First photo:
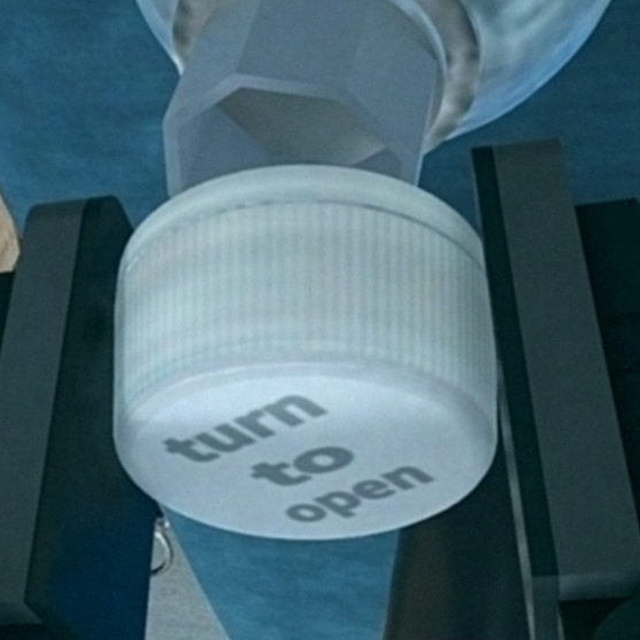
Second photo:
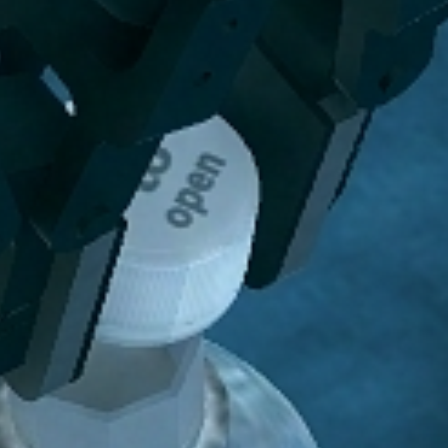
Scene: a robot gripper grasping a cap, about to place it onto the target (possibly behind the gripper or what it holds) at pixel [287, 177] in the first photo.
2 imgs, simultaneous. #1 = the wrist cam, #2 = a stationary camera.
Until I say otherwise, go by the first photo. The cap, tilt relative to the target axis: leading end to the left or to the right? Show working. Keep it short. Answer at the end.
Leading end at (302, 286)
10 mm back along its center line: (302, 387)
If it were straight, that would be at (277, 381)
The difference has a component of 25.6 px to the right
At about 12.65 px/mm, that's 25.6 / 12.65 = 2.0 mm
Its back end leans asin(2.0 / 10) = 12° that way, so its leading end points to the left
Final answer: Left
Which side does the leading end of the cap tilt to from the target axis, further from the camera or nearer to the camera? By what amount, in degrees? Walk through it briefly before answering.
If it were straight, the cap would be seen about 51° from end-on
It's seen about 53° from end-on
Its back end leans 53 - 51 = 2° further from the camera, so its leading end points nearer to the camera
Final answer: Nearer, 2°
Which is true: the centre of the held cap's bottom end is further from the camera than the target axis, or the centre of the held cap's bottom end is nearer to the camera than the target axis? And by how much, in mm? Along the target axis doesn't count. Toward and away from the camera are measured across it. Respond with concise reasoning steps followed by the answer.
The first photo: leading end at (302, 286), target at (287, 177)
The second photo: leading end at (124, 249), target at (104, 339)
Let g be the gap along the axis, d the offset away from the first photo's camera, and s the offset to the right in the first photo
s ≈ 3.9 mm
In the first photo it looks 8.5 mm out along the axis: 0.72 g + 0.7 d - 0.02 s = 8.5
In the second photo it looks 11.3 mm out along the axis: 0.57 g - 0.8 d + 0.19 s = 11.3
Solving: g = 14.6 mm, d = -2.8 mm
Final answer: Nearer, 2.8 mm
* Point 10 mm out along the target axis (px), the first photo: (264, 254)
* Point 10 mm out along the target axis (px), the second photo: (101, 295)
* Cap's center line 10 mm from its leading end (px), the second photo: (138, 202)
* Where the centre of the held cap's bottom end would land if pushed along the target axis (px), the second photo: (126, 315)
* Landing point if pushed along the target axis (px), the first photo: (333, 167)
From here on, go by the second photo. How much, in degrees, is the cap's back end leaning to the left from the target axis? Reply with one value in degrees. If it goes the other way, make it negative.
-12
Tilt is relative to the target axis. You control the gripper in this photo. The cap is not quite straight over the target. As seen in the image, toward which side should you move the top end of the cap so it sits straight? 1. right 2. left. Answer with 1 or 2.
2
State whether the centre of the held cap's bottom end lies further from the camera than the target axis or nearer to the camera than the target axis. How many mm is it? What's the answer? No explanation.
Further, 3.6 mm
